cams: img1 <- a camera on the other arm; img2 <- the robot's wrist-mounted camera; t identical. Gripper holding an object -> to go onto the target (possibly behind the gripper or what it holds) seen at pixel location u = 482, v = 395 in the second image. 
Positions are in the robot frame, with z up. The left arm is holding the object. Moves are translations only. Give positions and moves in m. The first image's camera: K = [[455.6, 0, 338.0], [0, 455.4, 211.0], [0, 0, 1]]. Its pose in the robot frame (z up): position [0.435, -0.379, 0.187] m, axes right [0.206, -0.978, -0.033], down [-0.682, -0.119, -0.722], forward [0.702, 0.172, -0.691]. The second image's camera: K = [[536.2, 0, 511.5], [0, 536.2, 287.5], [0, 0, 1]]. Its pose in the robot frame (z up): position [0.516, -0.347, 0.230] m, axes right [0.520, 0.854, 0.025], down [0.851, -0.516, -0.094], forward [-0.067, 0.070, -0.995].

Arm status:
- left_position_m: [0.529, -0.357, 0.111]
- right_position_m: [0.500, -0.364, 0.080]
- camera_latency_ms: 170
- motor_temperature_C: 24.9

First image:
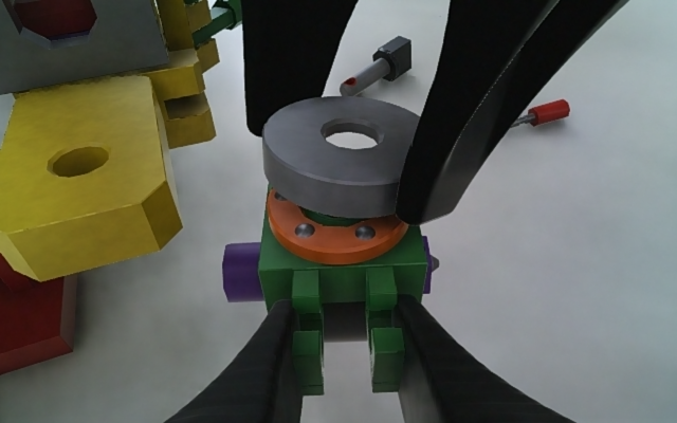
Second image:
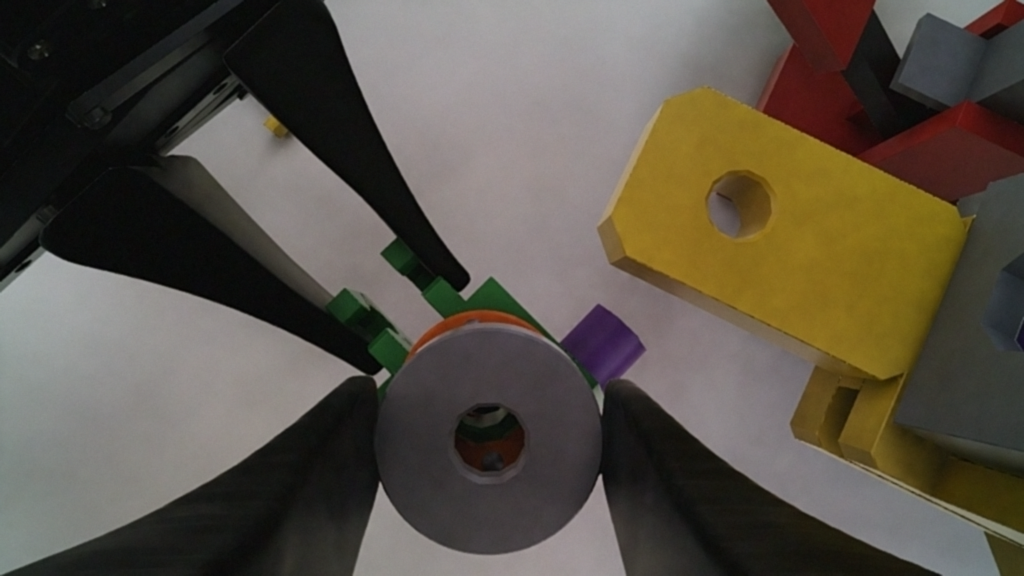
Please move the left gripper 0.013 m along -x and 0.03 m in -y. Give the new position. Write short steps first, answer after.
Now at [0.529, -0.357, 0.111]
Move by [-0.013, -0.030, 0.000]
x: 0.529 - 0.013 = 0.516
y: -0.357 - 0.030 = -0.387
z: 0.111 + 0.000 = 0.111
Final answer: [0.516, -0.387, 0.111]
